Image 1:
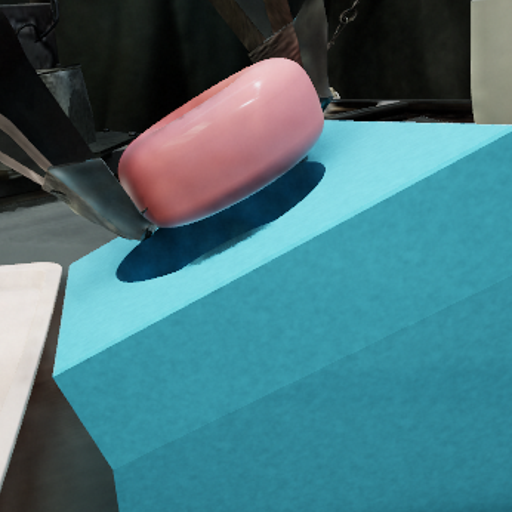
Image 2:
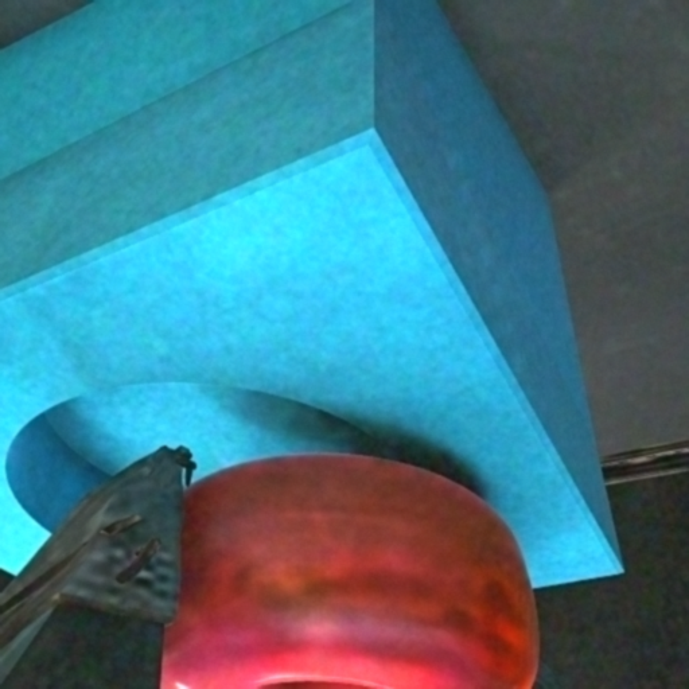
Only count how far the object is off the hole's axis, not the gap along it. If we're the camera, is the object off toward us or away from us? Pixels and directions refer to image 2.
away from us
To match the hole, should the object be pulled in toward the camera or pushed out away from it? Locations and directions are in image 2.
Pulled in
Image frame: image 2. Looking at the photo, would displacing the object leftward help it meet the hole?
Yes
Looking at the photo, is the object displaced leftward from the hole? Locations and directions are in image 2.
No
